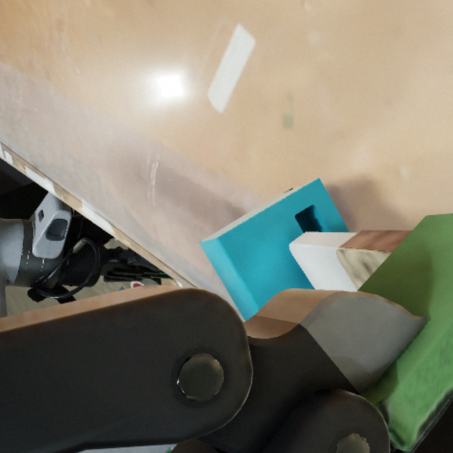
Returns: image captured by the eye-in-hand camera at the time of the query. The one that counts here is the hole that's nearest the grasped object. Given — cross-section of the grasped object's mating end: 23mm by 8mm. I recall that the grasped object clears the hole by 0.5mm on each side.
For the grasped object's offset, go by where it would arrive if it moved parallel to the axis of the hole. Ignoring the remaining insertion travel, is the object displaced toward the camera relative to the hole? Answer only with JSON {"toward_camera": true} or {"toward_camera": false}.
{"toward_camera": true}

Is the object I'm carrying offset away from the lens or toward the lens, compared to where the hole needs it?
It's offset toward the lens.

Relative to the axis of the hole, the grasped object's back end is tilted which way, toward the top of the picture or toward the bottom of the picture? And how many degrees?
4° down

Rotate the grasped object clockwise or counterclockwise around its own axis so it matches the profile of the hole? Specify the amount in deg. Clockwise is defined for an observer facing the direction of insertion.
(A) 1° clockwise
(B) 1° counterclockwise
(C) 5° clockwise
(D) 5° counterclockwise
C

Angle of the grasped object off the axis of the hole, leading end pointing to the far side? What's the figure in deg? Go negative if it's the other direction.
-1
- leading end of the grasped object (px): (310, 263)
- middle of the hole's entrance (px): (319, 237)
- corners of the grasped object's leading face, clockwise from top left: (286, 247), (304, 234), (333, 279), (316, 292)
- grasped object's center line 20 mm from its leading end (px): (334, 268)
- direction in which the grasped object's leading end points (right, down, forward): [-0.28, -0.02, 0.96]
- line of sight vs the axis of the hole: 21°
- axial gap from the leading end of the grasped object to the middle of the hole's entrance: 4.3 mm
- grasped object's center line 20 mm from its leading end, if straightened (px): (332, 264)
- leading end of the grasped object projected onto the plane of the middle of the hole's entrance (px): (306, 263)
